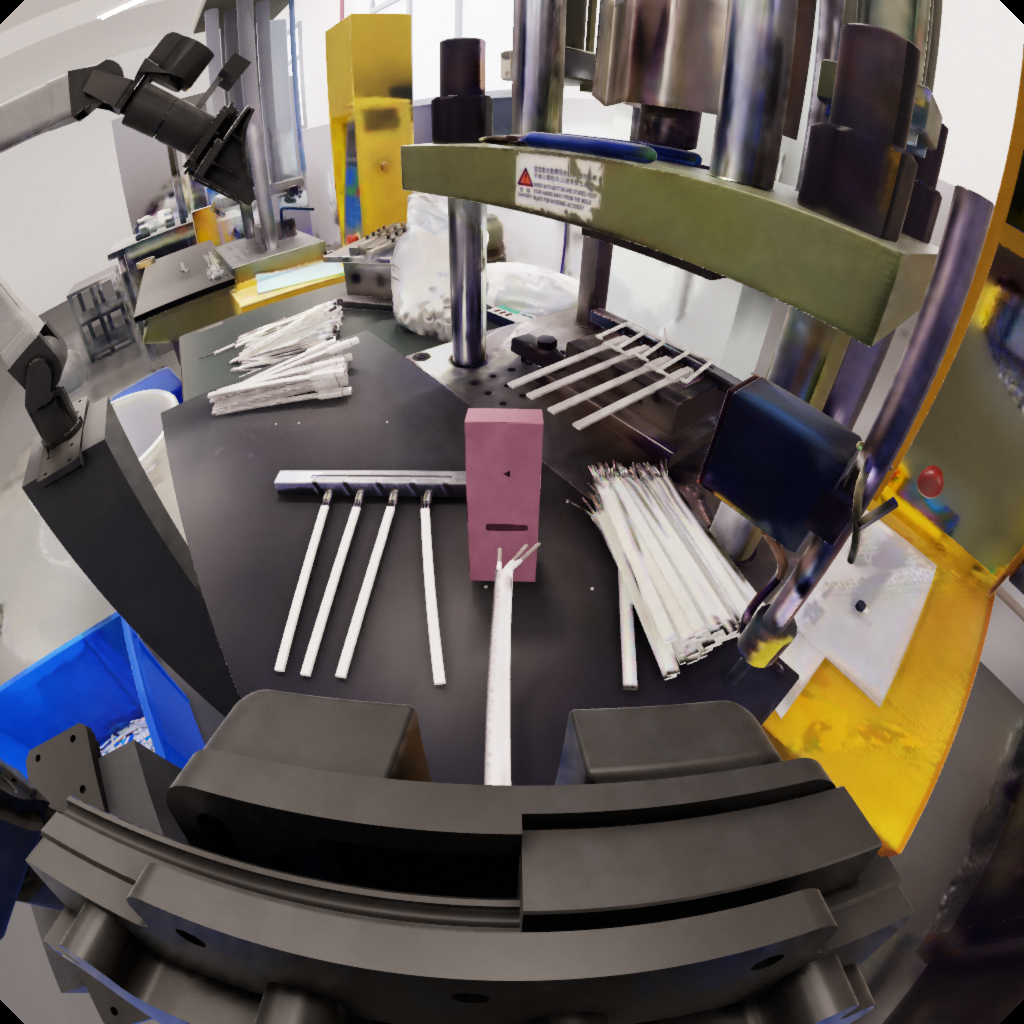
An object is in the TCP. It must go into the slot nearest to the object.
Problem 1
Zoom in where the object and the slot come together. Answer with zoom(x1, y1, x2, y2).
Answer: zoom(360, 450, 580, 670)
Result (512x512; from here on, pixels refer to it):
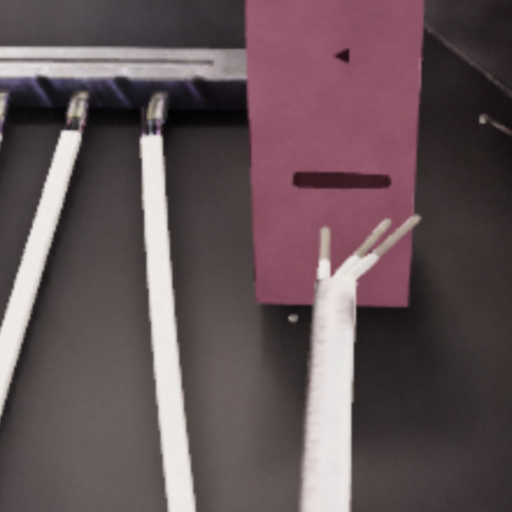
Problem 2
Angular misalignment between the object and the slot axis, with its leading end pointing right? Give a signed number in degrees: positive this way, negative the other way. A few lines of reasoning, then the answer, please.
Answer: Leading end at (370, 224)
50 mm back along its center line: (373, 372)
If it were straight, that would be at (370, 372)
The difference has a component of 3.3 px right
At about 5.14 px/mm, that's 3.3 / 5.14 = 0.6 mm
Its rear end leans asin(0.6 / 50) = 1° that way, so its leading end points left
So: -1
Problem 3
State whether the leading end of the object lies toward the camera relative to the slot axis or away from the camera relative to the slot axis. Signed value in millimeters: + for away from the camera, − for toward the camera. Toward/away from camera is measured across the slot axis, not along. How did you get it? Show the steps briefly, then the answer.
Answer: Leading end at (370, 224), slot at (341, 180)
Gap along the axis ≈ 31.0 mm
Pushed straight in, it lands at (370, 153)
Its miss has a component of 27.7 px toward the camera
Scale that way ≈ 3.31 px/mm
Offset = 27.7 / 3.31 = 8.4 mm
So: -8.4
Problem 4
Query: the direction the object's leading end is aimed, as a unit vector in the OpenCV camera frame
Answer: [0.00, -0.52, 0.85]
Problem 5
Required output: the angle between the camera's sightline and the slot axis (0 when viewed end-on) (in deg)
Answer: 33
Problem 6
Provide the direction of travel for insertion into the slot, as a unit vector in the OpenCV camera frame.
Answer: [0.01, -0.52, 0.85]
